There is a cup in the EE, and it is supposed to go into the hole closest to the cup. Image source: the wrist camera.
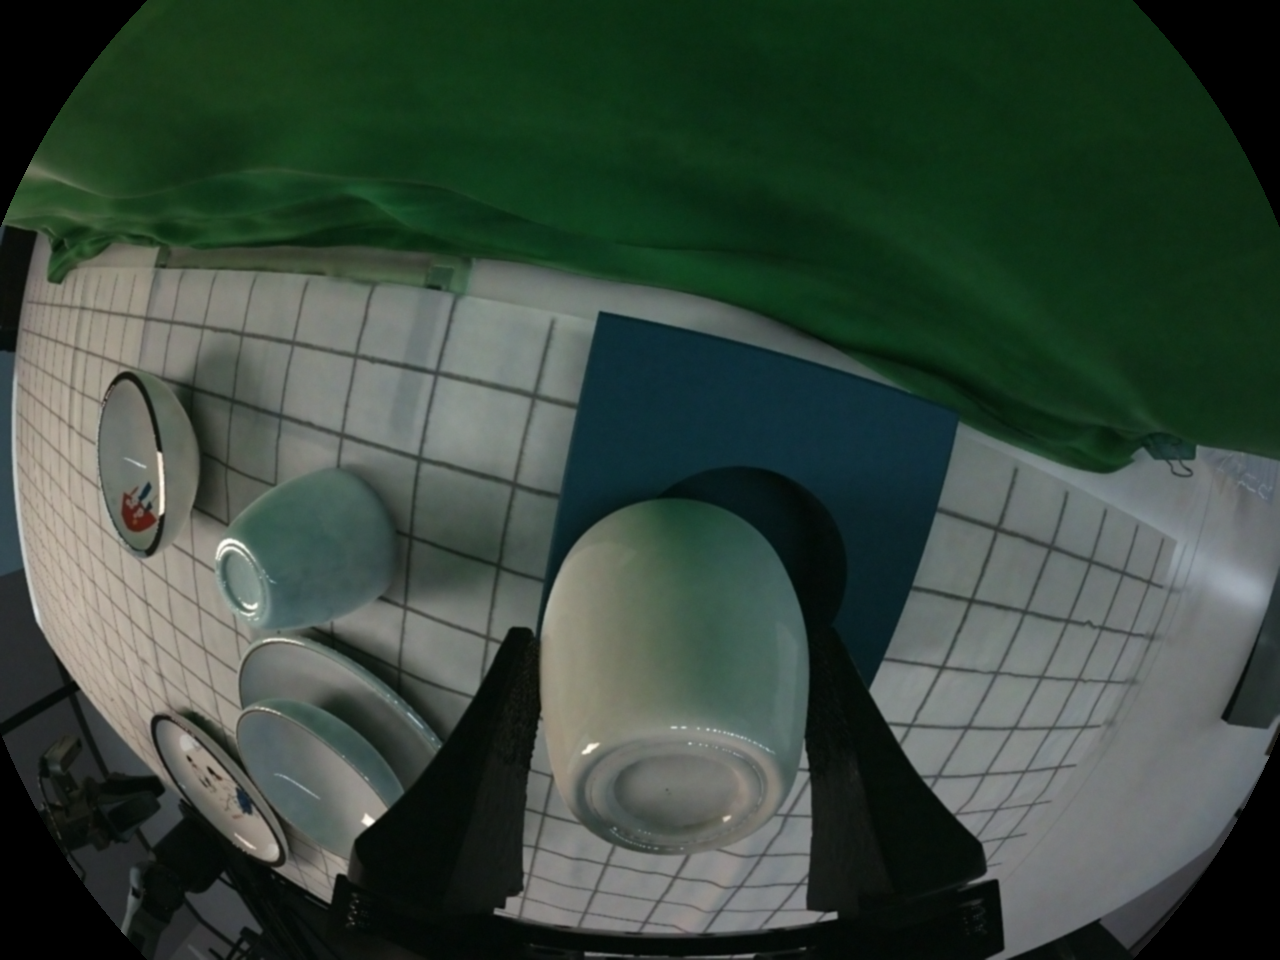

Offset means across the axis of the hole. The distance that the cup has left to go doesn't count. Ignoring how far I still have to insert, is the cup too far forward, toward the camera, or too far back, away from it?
It's too far back.
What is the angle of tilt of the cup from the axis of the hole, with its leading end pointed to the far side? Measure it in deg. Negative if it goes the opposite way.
-4
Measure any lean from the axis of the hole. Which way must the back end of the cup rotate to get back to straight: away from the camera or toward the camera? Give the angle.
Toward the camera, 4°
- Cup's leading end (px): (670, 612)
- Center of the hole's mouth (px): (733, 586)
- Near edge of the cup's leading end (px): (645, 499)
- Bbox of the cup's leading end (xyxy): [554, 497, 787, 703]
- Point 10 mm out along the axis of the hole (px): (738, 598)
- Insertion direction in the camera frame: [0.05, -0.15, 0.99]
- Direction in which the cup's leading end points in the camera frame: [0.04, -0.22, 0.97]
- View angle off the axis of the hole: 23°
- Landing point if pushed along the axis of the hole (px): (670, 608)
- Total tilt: 4°
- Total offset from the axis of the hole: 22 mm
